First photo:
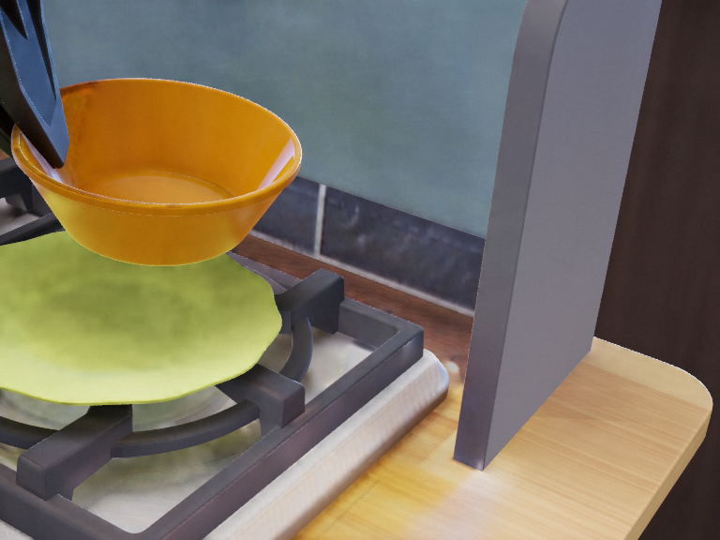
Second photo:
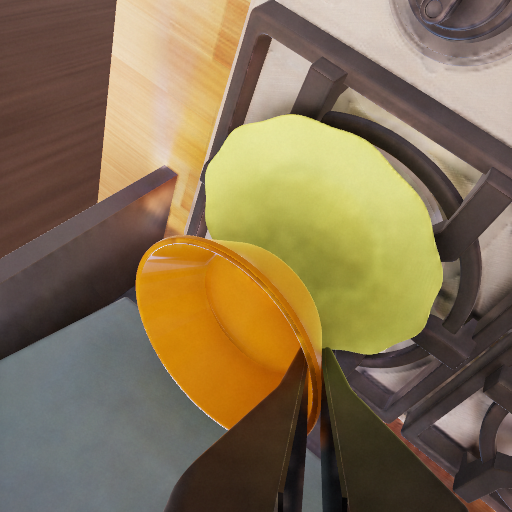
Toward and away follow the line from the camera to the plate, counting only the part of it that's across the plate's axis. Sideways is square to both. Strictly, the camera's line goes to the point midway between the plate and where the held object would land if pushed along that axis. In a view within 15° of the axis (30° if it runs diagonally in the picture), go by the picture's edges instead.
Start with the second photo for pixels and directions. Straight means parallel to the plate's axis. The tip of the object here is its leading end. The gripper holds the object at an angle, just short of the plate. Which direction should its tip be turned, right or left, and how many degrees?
Left, 4 degrees
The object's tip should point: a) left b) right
a
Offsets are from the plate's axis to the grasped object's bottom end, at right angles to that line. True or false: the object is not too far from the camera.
False
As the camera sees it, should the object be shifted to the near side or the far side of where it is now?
the near side
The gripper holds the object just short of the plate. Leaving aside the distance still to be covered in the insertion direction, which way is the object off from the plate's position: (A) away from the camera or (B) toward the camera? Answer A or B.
A
